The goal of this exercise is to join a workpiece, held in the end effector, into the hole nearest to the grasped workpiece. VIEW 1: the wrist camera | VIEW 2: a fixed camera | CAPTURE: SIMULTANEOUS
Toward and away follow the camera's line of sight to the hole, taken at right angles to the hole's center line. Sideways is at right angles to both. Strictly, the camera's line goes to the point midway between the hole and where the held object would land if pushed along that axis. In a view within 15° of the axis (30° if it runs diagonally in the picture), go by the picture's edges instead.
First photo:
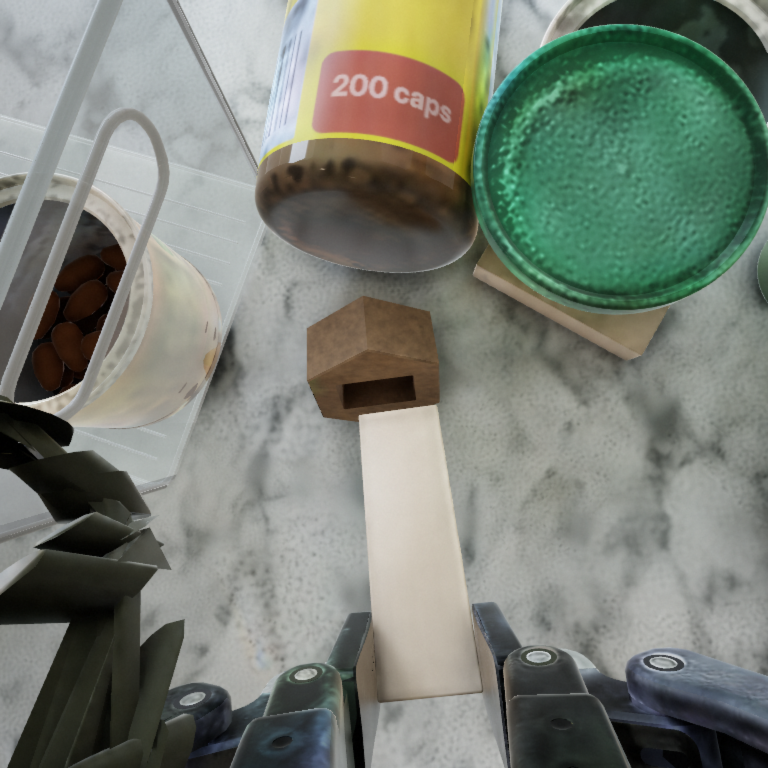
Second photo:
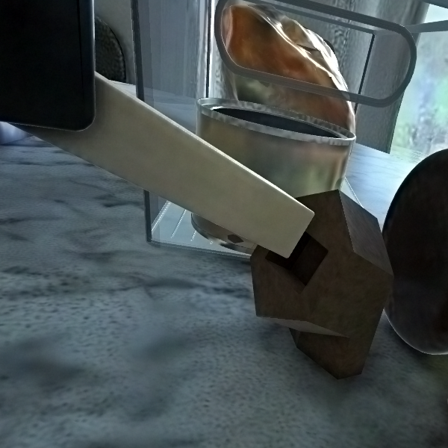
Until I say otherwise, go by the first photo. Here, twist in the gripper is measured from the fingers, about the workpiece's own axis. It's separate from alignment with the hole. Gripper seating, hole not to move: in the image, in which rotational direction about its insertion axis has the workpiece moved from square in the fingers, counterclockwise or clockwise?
Counterclockwise

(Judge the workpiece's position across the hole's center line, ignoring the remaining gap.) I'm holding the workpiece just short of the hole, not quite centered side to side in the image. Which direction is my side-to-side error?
Rightward.

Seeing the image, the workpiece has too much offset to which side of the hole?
The right

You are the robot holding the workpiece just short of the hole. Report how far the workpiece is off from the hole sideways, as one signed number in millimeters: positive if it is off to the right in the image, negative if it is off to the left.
+6.5 mm

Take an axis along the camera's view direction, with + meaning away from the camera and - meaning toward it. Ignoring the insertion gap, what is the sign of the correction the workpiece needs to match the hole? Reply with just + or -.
+
